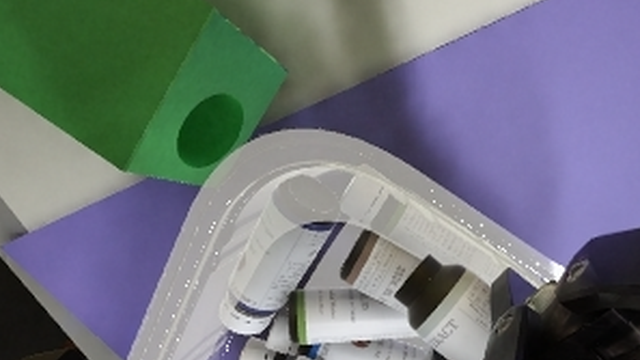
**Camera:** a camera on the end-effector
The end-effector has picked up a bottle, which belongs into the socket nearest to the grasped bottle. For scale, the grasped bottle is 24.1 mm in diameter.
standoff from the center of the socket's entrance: 74 mm
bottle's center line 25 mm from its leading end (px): (478, 330)
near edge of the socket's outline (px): (187, 114)
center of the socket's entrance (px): (212, 132)
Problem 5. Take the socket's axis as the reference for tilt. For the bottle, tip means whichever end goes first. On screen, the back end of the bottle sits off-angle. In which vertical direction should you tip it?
Up
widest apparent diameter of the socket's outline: 83 px
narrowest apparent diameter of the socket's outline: 54 px
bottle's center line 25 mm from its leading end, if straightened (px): (482, 325)
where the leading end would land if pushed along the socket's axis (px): (184, 114)
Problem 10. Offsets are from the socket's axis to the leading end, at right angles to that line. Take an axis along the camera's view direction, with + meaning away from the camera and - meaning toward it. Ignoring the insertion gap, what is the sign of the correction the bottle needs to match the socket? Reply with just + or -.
+
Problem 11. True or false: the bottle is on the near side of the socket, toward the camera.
True
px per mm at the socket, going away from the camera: 2.2
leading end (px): (411, 275)
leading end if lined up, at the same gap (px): (415, 275)
